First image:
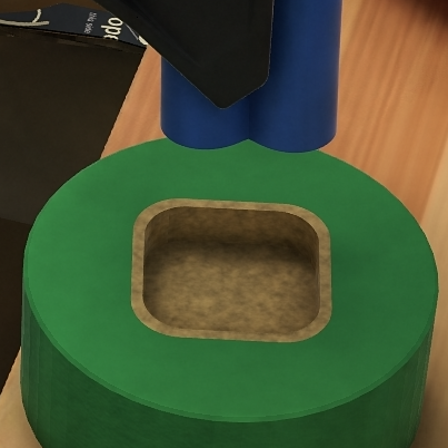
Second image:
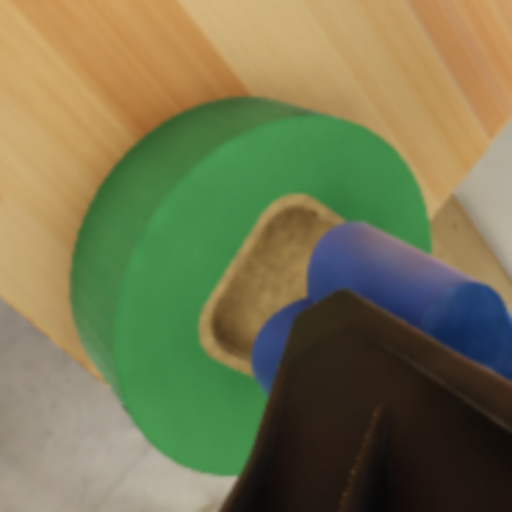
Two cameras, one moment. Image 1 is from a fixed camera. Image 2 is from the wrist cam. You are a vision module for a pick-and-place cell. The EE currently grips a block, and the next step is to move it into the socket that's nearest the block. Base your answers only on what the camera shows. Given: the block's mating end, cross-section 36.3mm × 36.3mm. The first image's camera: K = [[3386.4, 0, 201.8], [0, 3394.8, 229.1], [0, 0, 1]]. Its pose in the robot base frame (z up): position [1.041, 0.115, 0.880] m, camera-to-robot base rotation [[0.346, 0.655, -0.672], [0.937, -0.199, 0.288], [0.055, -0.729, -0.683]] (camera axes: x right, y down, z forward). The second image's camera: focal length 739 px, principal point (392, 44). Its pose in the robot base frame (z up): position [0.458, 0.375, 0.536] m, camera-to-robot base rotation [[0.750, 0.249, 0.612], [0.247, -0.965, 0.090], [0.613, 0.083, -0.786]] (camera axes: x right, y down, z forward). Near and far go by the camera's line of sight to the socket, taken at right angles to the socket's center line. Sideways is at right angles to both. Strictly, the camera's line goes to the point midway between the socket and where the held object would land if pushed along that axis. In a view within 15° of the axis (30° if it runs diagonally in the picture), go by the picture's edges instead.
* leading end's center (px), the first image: (249, 103)
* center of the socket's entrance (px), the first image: (231, 268)
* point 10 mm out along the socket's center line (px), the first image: (234, 234)
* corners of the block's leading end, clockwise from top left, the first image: (166, 54), (337, 60), (336, 155), (157, 148)
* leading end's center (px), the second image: (355, 328)
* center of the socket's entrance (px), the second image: (297, 294)
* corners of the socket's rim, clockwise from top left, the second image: (286, 191), (382, 258), (307, 391), (195, 336)
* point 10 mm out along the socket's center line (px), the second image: (319, 308)
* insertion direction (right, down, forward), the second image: [-0.61, -0.08, 0.79]
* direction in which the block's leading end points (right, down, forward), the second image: [-0.50, -0.03, 0.87]
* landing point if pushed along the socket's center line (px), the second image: (267, 269)
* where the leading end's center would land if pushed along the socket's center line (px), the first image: (238, 232)

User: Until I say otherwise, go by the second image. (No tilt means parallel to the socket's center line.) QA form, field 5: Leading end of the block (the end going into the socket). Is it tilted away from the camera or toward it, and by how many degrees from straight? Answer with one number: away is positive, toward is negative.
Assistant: 8°

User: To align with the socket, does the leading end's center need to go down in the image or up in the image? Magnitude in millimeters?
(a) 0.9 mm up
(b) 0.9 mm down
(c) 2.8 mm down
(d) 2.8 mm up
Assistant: b

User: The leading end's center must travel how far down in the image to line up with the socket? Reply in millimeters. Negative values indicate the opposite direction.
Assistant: 0.9

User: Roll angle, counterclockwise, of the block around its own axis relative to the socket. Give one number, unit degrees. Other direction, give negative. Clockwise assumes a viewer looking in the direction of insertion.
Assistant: -2

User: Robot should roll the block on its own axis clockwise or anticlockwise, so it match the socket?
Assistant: anticlockwise

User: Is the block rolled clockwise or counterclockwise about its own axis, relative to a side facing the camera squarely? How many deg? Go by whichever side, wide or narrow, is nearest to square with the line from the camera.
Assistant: 4° counterclockwise

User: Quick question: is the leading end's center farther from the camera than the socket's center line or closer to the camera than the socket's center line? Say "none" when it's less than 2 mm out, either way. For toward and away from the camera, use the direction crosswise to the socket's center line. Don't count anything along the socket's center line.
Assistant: closer
